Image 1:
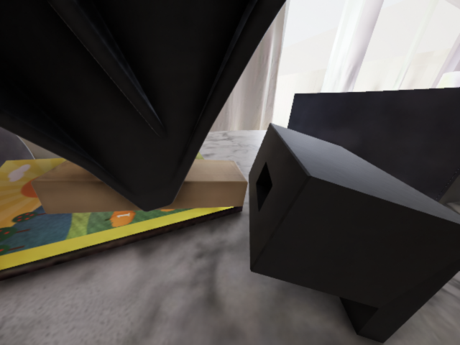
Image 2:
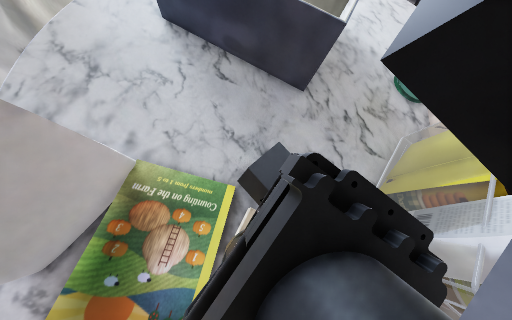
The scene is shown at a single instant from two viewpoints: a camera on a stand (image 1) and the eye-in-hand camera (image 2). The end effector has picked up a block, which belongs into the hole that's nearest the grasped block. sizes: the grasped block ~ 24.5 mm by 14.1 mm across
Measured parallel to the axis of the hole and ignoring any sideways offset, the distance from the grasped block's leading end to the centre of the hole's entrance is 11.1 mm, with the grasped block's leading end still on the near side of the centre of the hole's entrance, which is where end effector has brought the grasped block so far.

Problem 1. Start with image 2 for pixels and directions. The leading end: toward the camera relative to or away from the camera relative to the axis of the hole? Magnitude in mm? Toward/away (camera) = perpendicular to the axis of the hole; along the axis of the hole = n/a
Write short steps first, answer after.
Image 2: leading end at (259, 213), hole at (270, 207)
Image 1: leading end at (238, 181), hole at (262, 184)
Let g be the gap along the axis, d the offset away from image 2's camera, and s the offset to the right in image 2
s ≈ -4.7 mm
In image 2 it looks 11.7 mm out along the axis: 0.91 g + 0.41 d + 0.01 s = 11.7
In image 1 it looks 2.4 mm across the axis (down is positive): 0.96 d + 0.28 s = 2.4
Solving: g = 11.2 mm, d = 3.9 mm
Final answer: 3.9 mm away
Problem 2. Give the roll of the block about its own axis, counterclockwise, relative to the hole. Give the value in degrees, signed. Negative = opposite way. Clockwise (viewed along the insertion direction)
2
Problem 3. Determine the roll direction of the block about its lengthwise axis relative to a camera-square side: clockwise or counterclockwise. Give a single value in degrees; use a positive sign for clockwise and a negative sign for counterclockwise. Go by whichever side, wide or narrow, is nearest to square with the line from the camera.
13
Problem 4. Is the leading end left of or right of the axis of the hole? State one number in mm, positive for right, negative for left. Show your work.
Leading end at (259, 213), hole at (270, 207)
Gap along the axis ≈ 11.1 mm
Pushed straight in, it lands at (266, 205)
Its miss has a component of 4.4 px left
Scale that way ≈ 0.95 px/mm
Offset = 4.4 / 0.95 = 4.6 mm
Final answer: -4.6
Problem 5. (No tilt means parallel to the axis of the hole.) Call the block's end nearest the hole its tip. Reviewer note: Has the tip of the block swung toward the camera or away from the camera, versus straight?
The tip has swung 12° toward the camera.
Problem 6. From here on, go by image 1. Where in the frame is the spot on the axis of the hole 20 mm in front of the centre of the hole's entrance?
(224, 172)
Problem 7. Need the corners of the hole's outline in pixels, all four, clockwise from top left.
(266, 160), (272, 185), (258, 212), (255, 183)
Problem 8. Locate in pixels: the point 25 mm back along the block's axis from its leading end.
(190, 181)
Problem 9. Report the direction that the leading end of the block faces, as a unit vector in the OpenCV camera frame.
[0.97, 0.02, 0.26]
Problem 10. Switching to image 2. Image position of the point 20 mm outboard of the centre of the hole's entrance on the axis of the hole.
(258, 221)
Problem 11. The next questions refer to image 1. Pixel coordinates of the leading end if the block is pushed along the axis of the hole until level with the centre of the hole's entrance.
(258, 187)
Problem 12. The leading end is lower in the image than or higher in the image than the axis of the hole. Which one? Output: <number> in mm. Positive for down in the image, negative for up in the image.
2.4
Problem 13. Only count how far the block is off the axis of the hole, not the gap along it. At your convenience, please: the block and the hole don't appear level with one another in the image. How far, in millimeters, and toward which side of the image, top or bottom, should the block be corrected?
Toward the top, 2.4 mm
